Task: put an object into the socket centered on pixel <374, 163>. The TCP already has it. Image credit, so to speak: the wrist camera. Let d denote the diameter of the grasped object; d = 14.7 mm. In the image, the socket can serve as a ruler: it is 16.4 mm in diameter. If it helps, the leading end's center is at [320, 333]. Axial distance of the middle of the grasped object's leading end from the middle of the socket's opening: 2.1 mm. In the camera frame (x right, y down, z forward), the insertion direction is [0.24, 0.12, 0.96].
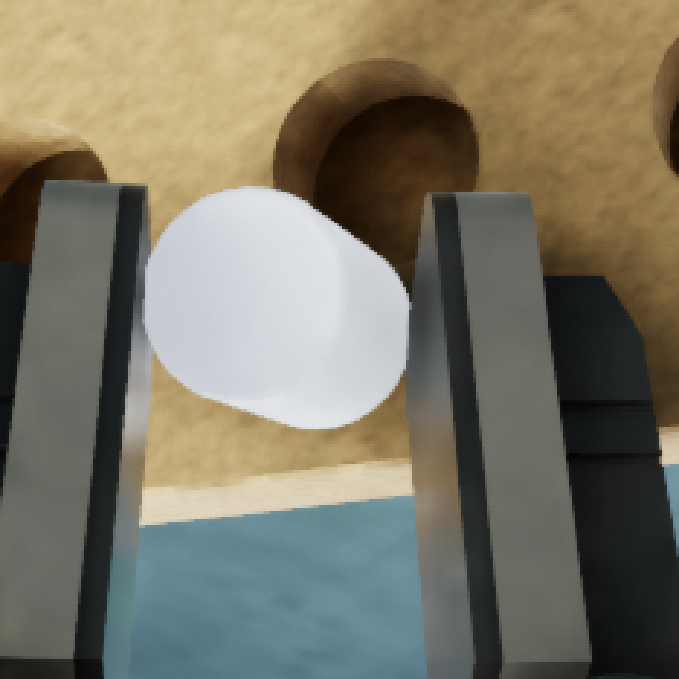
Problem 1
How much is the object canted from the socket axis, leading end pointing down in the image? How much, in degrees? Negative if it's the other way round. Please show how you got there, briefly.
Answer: Leading end at [320, 333]
10 mm back along its center line: [282, 313]
If it were straight, that would be at [280, 314]
The difference has a component of 1.0 px up in the image
At about 13.96 px/mm, that's 1.0 / 13.96 = 0.1 mm
Its back end leans asin(0.1 / 10) = 1° that way, so its leading end points down in the image
=> +1
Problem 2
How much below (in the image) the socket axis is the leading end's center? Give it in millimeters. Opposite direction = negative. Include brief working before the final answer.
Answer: Leading end at [320, 333], socket at [374, 163]
Gap along the axis ≈ 2.1 mm
Pushed straight in, it lands at [328, 336]
Its miss has a component of 171.8 px down in the image
Scale that way ≈ 12.82 px/mm
Offset = 171.8 / 12.82 = 13.4 mm
=> +13.4
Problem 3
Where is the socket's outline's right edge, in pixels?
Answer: [479, 157]
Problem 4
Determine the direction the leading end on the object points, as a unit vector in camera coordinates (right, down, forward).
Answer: [0.24, 0.13, 0.96]
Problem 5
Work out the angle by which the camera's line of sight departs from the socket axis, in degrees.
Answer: 20°
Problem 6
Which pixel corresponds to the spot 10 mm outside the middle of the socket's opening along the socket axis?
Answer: [338, 133]
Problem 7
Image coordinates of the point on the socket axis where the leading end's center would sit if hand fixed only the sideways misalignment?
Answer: [367, 157]
